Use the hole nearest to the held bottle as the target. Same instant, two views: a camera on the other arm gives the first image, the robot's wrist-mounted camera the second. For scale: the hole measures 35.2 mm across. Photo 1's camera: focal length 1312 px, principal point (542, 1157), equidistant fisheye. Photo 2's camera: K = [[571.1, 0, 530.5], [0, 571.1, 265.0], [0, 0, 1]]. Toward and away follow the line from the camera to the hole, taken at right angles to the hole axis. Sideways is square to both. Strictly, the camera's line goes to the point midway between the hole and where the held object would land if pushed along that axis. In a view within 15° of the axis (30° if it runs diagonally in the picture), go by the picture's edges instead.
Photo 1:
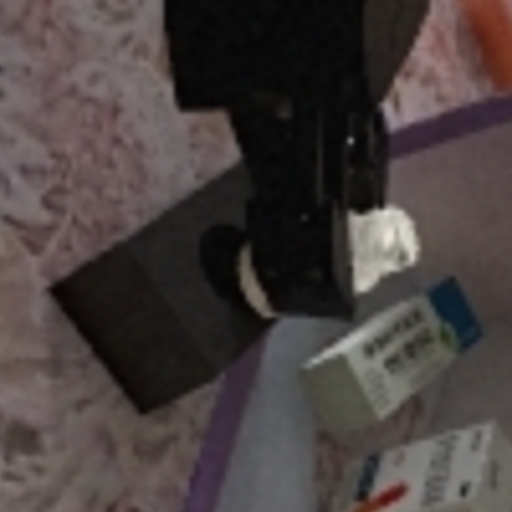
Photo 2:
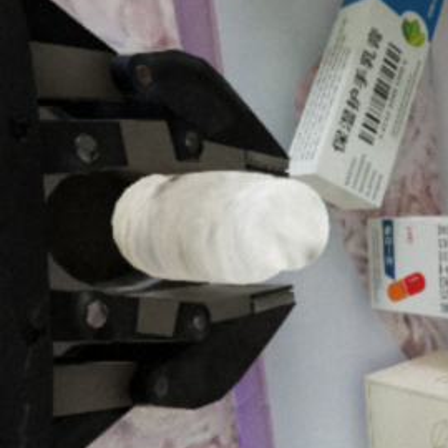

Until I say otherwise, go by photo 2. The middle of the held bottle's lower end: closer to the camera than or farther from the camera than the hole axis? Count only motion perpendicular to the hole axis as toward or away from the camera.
Farther
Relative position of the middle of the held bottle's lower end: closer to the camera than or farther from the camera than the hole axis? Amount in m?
Farther, 0.0095 m
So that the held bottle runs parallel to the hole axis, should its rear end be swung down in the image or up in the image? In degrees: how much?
Down, 1°
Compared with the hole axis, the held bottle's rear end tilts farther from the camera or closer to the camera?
Farther
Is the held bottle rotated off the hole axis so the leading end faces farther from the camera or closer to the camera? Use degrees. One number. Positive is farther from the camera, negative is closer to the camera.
-8
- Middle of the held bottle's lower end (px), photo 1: (260, 280)
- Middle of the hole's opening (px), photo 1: (236, 266)
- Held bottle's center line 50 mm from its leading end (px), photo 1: (388, 239)
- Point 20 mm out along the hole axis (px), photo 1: (280, 244)
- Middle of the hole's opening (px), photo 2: (123, 226)
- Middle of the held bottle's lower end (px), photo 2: (167, 226)
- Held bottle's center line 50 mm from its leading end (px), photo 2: (281, 224)
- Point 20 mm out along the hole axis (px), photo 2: (151, 227)
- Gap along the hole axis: 0.0034 m
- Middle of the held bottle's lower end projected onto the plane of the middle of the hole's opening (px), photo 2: (162, 226)
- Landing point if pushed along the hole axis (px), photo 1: (253, 284)
